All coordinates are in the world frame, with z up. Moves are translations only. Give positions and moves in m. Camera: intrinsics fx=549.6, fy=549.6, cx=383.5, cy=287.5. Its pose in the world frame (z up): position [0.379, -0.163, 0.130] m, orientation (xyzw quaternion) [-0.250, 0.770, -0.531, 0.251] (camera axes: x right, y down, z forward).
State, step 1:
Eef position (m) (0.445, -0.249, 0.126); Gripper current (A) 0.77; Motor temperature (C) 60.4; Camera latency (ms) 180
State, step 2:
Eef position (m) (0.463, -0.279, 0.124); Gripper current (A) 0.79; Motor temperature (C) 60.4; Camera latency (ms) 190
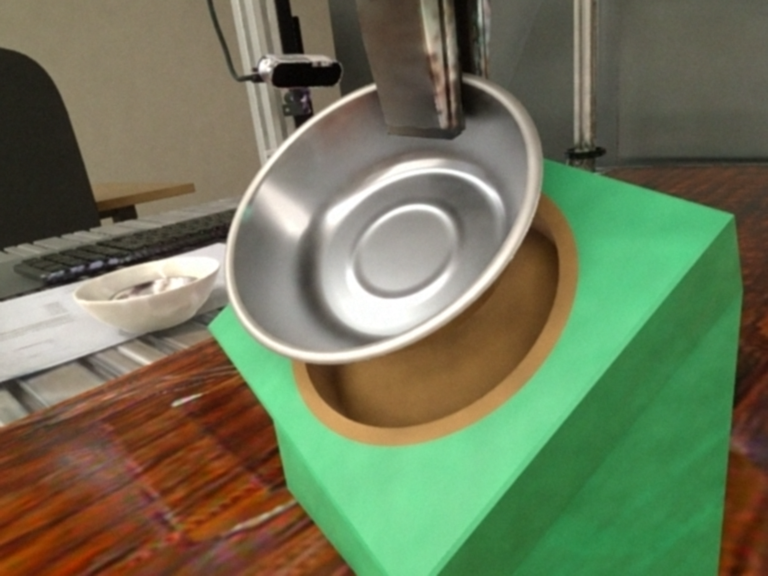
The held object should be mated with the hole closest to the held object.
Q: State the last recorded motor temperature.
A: 60.4 C
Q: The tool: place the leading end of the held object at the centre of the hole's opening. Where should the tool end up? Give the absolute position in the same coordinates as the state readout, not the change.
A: (0.457, -0.275, 0.115)
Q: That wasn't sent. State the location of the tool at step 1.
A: (0.445, -0.249, 0.126)
